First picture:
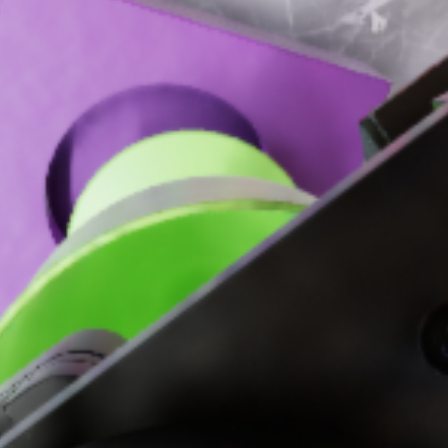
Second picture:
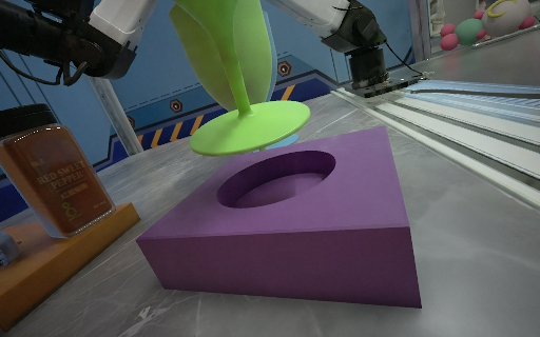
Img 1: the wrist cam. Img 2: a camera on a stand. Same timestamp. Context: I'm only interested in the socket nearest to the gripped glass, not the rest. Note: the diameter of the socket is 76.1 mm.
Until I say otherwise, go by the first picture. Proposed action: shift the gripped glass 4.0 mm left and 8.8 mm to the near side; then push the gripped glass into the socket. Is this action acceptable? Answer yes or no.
No. Swing the gripped glass's tail end 11° to the far side, pivoting on its leading end. Then make that move, and push it straight in.
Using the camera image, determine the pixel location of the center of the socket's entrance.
x=161, y=196
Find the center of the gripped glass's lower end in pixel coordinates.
x=191, y=253
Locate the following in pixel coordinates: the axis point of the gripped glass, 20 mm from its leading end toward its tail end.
x=194, y=268
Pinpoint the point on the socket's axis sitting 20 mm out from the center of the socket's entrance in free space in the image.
x=167, y=217
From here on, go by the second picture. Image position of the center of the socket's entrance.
x=274, y=174
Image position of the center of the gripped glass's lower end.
x=249, y=125
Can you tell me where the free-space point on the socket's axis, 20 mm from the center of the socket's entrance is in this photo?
x=264, y=144
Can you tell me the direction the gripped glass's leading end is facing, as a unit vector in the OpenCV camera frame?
[0.23, 0.84, 0.49]
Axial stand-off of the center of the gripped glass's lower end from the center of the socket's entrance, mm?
32.4 mm
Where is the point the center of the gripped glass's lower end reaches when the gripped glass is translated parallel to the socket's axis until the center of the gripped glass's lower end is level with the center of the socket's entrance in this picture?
x=265, y=172
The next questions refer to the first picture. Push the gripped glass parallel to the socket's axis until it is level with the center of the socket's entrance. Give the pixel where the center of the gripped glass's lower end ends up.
x=179, y=217
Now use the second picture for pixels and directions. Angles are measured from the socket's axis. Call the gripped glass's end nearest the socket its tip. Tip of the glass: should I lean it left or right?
Right.
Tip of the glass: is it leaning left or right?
Left.
